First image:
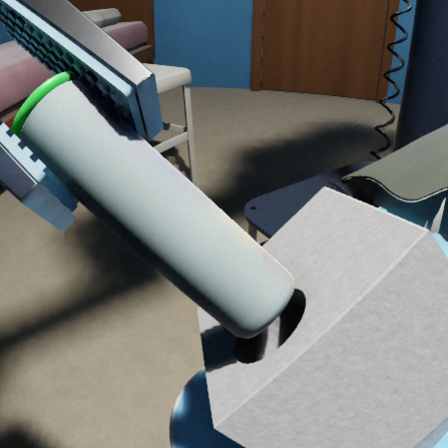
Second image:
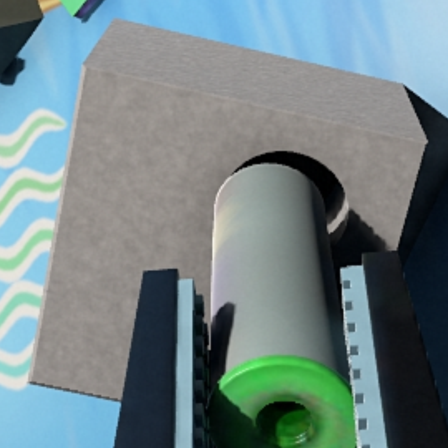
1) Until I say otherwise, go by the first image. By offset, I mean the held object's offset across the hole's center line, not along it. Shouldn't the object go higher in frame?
No
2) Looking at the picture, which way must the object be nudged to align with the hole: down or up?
Down
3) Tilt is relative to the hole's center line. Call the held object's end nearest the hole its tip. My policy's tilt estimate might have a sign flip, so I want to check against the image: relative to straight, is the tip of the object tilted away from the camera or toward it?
The tip is tilted toward the camera.
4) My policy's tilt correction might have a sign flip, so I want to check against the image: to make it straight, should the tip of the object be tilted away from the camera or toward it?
The tip should be tilted away from the camera.
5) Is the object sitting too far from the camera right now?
No
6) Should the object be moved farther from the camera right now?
Yes
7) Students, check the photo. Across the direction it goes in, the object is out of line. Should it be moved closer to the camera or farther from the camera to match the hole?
Farther
